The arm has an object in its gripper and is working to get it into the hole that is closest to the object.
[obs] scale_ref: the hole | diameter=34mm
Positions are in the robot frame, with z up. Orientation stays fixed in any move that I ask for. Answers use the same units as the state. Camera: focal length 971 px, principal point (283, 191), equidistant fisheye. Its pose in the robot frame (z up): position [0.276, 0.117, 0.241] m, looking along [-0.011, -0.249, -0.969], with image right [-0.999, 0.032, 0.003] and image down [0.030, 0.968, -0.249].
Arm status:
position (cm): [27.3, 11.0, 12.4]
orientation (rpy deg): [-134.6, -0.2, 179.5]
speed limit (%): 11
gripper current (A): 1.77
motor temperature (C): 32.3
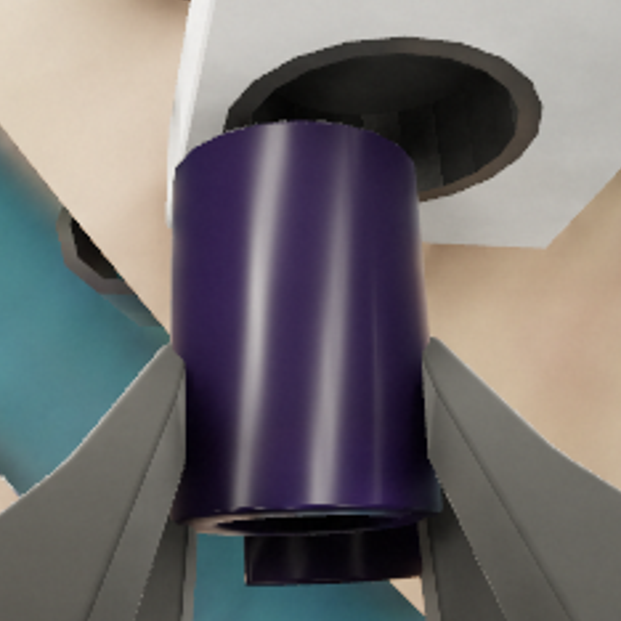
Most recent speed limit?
11%
